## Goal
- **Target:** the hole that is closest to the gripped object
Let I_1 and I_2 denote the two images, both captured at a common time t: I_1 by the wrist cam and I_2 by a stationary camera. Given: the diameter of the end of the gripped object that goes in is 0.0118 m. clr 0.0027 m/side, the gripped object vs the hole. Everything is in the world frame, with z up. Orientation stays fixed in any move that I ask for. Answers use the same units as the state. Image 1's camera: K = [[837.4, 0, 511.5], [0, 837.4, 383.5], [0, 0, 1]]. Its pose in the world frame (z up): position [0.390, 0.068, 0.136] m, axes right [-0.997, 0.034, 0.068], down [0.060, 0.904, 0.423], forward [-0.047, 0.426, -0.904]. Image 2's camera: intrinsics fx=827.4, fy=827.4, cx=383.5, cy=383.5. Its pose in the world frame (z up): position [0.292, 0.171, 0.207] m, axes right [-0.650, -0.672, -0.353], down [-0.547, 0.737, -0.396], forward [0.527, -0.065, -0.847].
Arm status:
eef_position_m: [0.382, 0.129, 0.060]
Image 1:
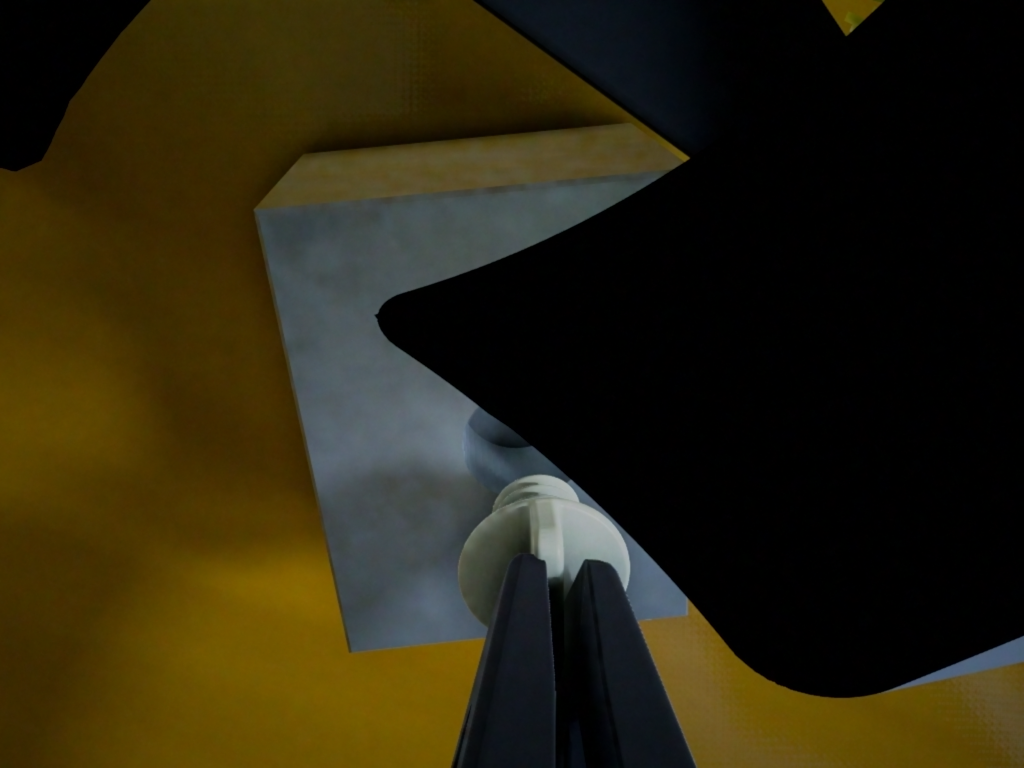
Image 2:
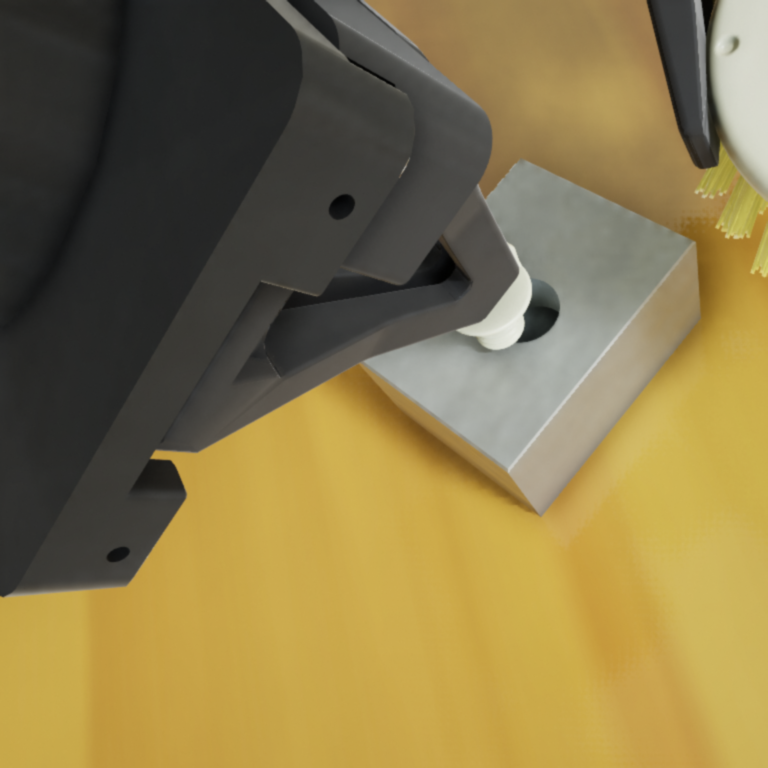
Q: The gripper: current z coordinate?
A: 0.060 m
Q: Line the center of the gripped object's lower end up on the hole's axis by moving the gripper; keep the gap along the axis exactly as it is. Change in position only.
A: [0.001, -0.008, 0.000]
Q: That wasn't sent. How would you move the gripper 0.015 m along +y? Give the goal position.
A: [0.382, 0.144, 0.060]
